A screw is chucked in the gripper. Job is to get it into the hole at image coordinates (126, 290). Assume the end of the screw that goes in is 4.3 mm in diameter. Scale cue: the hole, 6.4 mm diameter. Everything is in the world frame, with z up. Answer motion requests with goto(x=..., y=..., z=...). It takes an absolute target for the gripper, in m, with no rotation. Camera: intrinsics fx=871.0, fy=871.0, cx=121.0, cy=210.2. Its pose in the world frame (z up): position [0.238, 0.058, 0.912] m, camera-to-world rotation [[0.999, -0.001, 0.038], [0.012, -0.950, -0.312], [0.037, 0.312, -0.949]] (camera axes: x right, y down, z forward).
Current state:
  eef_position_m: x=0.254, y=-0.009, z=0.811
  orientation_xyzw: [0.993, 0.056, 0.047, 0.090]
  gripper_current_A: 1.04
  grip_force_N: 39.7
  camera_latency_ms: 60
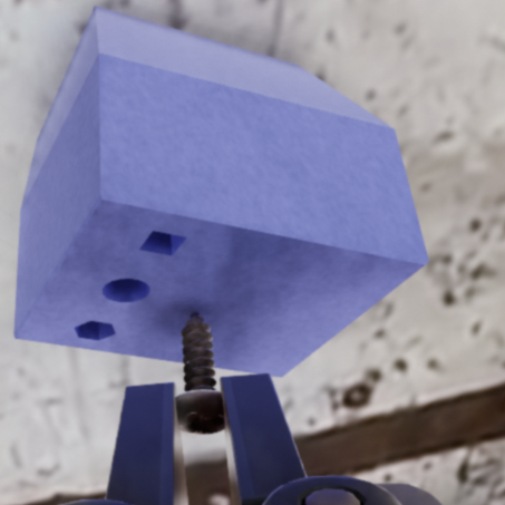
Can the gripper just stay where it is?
goto(x=0.254, y=-0.009, z=0.811)
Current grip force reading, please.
39.7 N
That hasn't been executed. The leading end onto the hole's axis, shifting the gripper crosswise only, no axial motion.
goto(x=0.244, y=-0.004, z=0.815)
